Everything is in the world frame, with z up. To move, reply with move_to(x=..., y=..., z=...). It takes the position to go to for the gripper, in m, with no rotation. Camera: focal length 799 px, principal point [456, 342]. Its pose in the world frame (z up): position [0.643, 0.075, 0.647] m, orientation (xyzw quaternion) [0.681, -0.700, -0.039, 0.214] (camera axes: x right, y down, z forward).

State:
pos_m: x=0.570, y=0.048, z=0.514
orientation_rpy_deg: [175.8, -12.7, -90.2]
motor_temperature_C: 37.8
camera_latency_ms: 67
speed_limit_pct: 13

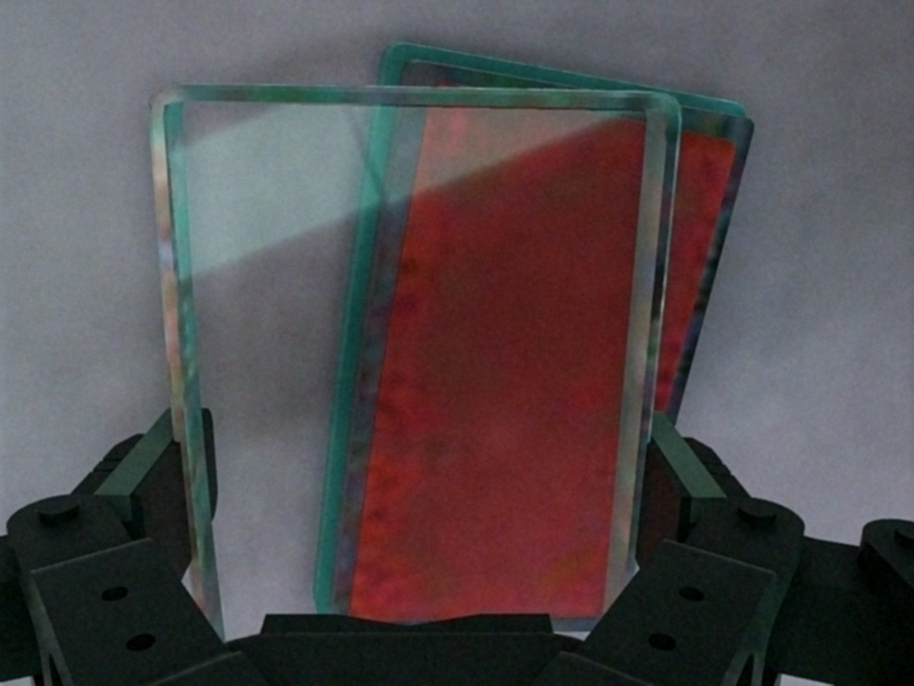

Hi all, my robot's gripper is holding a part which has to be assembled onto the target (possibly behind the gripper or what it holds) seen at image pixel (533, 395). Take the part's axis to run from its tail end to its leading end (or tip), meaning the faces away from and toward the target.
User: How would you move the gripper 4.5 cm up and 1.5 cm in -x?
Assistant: move_to(x=0.555, y=0.048, z=0.559)
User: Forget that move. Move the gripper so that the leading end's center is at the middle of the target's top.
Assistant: move_to(x=0.572, y=0.019, z=0.494)
